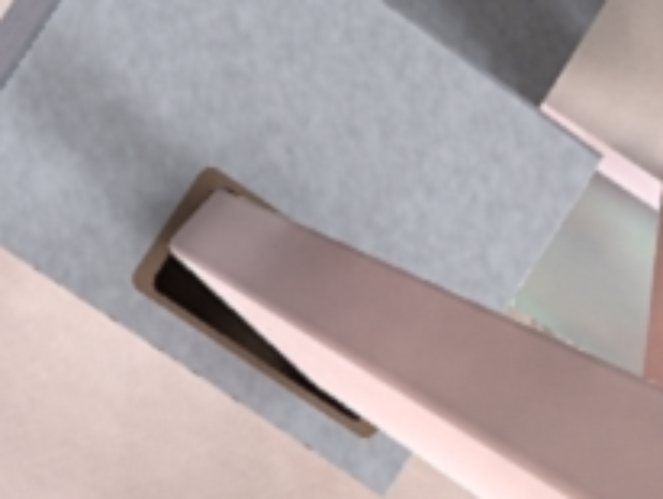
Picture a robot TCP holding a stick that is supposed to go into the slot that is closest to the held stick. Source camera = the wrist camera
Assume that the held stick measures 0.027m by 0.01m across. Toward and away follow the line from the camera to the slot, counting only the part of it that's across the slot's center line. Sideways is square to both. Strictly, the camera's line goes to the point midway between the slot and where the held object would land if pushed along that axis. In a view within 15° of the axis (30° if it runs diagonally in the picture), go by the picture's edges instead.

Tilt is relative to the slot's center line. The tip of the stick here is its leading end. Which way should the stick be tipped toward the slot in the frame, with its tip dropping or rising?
dropping
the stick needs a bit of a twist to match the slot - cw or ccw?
ccw
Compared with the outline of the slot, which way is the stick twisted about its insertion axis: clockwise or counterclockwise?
It's twisted clockwise.
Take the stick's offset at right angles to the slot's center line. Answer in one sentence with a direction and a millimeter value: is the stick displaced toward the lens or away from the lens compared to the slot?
It is displaced 3.3 mm toward the lens.
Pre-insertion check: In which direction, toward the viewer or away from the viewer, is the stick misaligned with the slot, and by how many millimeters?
Toward the viewer, 3.3 mm
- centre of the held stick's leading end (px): (271, 288)
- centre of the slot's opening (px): (289, 304)
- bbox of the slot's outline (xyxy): [148, 180, 425, 425]
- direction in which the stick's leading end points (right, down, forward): [-0.25, -0.10, 0.96]
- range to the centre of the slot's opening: 30.6 cm
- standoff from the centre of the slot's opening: 1.3 mm
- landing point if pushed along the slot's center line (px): (268, 287)
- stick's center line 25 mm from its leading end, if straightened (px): (325, 312)
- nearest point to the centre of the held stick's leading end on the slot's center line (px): (291, 305)
